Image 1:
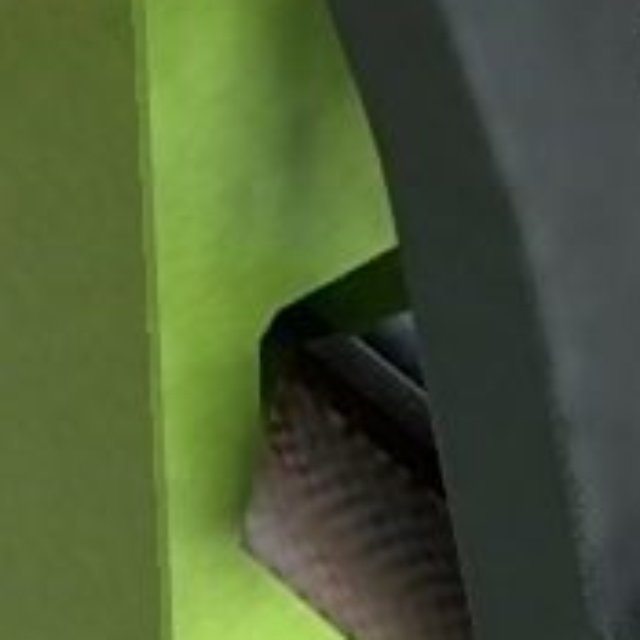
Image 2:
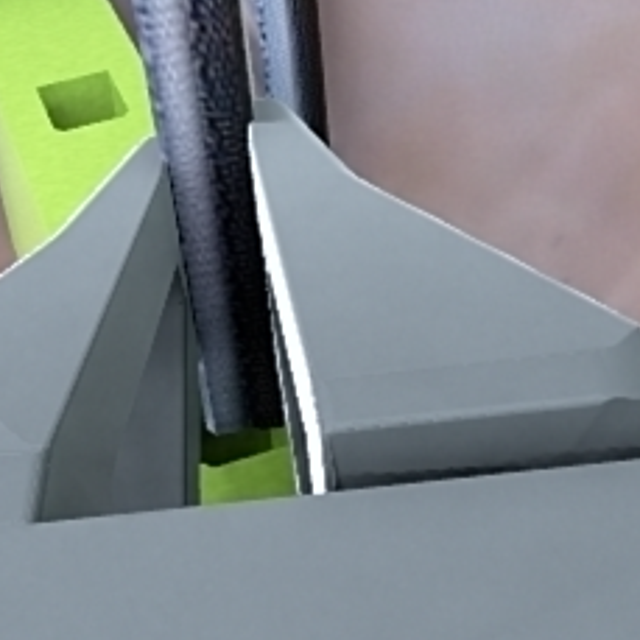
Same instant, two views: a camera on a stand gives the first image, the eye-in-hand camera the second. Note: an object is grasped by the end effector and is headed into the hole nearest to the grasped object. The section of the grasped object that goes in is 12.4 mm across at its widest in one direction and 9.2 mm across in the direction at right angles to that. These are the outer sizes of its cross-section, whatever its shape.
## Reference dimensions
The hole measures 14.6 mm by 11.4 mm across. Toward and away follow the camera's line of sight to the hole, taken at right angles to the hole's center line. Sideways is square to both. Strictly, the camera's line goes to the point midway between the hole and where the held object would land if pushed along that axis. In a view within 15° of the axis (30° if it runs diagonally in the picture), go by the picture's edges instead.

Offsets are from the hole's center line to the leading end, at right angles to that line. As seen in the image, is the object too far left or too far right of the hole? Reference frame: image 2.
Too far right
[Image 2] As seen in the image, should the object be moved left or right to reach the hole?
Left
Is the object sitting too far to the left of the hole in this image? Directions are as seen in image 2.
No
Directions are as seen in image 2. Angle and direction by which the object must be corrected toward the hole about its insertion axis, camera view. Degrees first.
16.5° counterclockwise
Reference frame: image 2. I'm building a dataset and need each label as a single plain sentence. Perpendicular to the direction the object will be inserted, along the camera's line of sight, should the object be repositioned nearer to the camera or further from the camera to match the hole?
It should be repositioned nearer to the camera.
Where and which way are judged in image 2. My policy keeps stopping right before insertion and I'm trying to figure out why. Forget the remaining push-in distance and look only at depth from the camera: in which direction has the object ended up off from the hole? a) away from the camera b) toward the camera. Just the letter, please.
a
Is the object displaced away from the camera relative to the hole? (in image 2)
Yes
